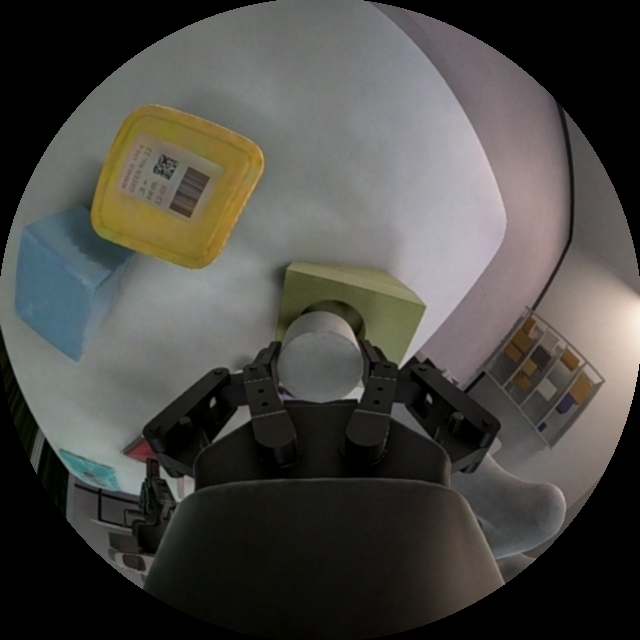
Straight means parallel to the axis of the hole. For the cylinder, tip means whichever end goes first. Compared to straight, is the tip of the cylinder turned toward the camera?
No
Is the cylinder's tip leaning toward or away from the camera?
It's leaning away from the camera.
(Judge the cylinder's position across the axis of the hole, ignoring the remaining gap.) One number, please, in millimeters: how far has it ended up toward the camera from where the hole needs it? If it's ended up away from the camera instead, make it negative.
-7.9 mm
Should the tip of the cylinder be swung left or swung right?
It should be swung right.
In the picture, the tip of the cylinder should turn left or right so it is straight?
right
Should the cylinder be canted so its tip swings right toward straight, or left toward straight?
Right
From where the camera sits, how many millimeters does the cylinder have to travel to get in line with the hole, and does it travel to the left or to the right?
6.9 mm, to the right
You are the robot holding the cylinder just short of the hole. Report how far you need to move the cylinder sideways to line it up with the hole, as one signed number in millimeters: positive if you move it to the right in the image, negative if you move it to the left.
+6.9 mm
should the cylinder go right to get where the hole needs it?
yes
